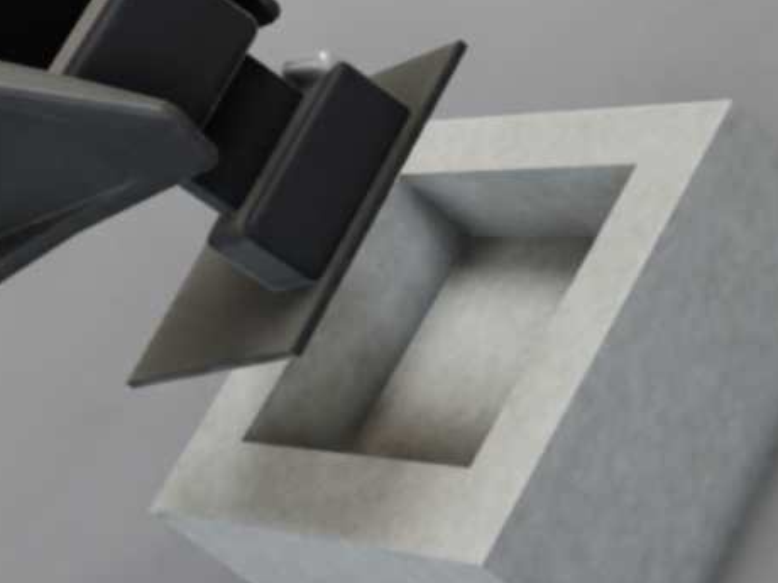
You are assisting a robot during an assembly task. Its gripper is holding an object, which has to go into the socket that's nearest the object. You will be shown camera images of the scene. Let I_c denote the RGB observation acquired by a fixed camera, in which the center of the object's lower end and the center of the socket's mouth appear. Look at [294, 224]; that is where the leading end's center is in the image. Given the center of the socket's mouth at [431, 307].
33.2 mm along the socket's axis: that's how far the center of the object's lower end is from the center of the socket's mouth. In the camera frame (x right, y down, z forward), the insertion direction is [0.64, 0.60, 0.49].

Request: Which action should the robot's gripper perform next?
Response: Swing the object's tail end 5° up in the image and 8° closer to the camera, pivoting on its leading end. Move the object 4.2 mm up in the image and 4.3 mm farther from the camera. Then slide it straight in.
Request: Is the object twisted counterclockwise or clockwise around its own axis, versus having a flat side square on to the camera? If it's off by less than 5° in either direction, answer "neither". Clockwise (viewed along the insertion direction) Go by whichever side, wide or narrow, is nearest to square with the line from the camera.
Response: counterclockwise
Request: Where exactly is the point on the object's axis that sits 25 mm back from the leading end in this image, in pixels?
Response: [175, 143]
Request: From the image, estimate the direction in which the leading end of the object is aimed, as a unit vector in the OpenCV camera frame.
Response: [0.75, 0.55, 0.37]
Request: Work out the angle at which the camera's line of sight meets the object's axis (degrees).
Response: 73
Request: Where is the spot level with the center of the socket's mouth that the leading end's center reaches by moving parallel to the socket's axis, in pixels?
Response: [425, 333]
